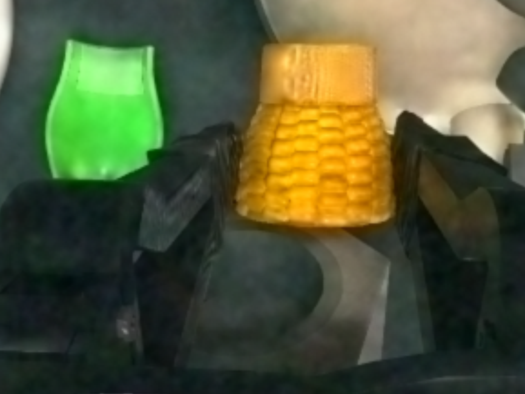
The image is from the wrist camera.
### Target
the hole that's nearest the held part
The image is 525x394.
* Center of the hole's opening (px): [244, 280]

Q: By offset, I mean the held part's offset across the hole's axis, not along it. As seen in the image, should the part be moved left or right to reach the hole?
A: Left

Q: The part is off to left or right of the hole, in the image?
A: Right
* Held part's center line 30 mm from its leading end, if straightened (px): [315, 102]
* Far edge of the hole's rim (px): [245, 230]
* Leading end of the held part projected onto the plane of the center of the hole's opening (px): [314, 283]
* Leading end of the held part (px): [314, 212]

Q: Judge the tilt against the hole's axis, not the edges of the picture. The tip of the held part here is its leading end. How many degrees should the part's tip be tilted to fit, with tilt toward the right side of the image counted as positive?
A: 3°

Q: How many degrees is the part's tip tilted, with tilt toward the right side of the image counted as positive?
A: -3°

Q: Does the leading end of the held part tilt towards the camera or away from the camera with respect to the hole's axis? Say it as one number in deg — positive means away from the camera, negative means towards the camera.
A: -26

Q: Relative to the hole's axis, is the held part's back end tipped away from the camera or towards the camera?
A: Away
